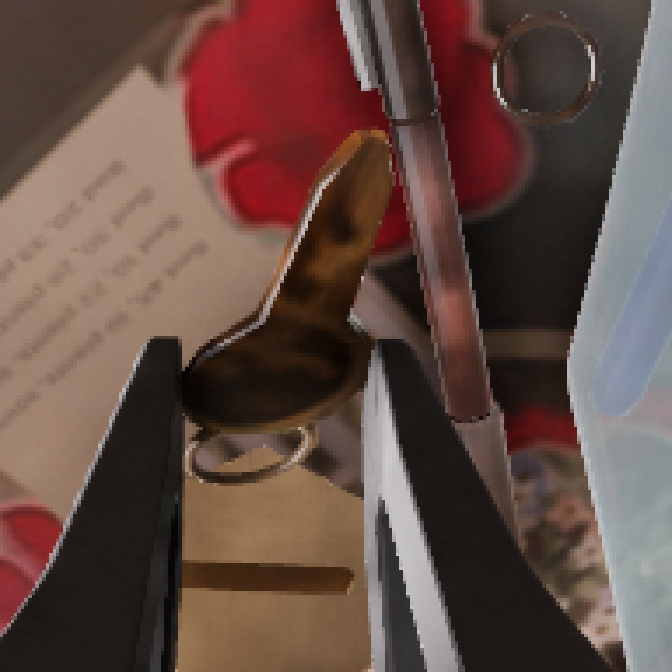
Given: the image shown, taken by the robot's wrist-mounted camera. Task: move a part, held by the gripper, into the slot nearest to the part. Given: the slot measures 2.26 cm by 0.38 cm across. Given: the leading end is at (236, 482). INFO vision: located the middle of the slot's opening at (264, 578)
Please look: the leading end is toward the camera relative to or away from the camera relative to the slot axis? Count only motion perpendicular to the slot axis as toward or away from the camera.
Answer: Away
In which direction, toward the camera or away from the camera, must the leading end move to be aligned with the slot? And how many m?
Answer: Toward, 0.007 m
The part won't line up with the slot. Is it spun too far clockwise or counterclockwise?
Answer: It's spun 12° too far counterclockwise.
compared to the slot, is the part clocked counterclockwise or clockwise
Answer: counterclockwise
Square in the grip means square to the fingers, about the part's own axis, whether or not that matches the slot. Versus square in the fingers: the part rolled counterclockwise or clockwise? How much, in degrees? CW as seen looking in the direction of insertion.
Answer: Counterclockwise, 13 deg
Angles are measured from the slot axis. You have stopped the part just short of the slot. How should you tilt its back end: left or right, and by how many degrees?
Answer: Left, 5°
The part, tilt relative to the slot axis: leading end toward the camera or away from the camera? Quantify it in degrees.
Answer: Toward, 7 deg
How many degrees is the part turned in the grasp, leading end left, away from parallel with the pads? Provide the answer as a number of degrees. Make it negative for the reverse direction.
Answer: 11
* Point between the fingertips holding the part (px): (275, 372)
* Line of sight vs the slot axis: 20 deg
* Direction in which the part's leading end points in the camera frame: [-0.24, 0.74, 0.63]
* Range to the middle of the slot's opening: 13.5 cm
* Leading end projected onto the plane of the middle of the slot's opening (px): (229, 517)
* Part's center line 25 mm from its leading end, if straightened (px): (258, 378)
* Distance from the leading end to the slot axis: 0.009 m
